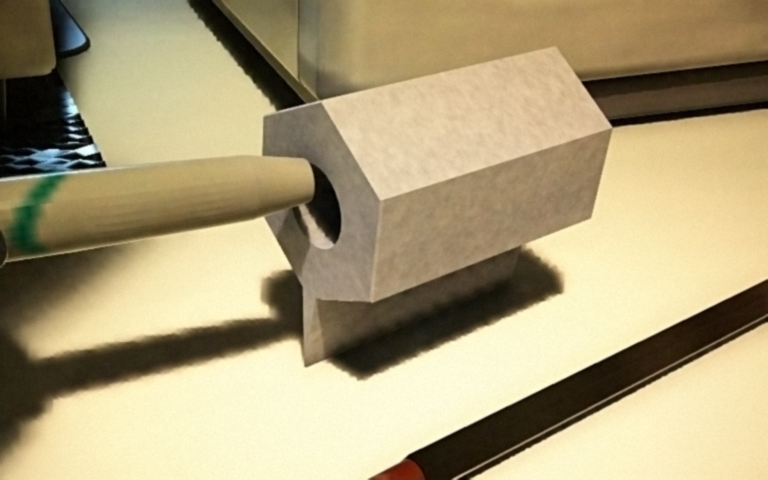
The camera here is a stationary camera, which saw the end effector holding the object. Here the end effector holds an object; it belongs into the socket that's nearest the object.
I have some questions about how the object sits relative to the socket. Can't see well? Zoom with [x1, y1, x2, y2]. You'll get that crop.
[80, 0, 440, 360]
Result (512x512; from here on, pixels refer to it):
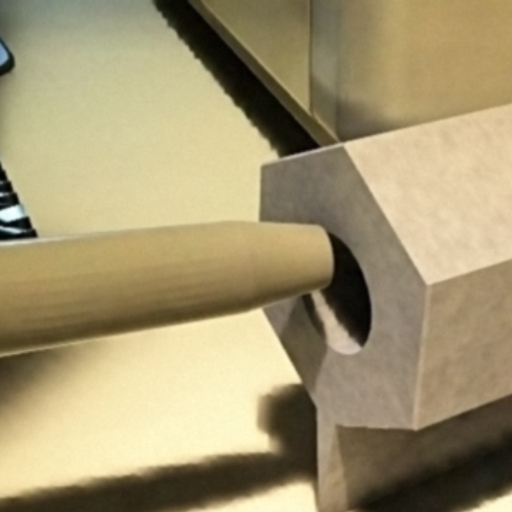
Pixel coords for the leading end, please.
(323, 255)
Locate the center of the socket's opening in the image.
(333, 293)
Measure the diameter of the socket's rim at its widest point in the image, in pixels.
127 px
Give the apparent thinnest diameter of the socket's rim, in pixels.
66 px
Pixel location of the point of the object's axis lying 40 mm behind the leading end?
(21, 295)
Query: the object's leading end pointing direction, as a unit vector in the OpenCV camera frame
[0.90, -0.15, 0.41]
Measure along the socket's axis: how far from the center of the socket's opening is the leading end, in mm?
2 mm
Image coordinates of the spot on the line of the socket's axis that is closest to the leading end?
(319, 297)
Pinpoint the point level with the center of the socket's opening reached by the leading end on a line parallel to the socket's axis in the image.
(337, 251)
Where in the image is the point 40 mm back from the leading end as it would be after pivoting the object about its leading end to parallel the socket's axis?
(46, 334)
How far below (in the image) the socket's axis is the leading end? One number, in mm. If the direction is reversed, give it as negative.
-5
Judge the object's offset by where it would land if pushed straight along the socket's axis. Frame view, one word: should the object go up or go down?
down
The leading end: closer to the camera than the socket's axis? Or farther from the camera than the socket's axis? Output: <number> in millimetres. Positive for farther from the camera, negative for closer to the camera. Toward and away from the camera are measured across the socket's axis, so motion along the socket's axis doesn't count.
-4
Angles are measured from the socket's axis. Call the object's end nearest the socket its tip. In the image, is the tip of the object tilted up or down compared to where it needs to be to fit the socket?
down
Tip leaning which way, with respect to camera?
Toward the camera.
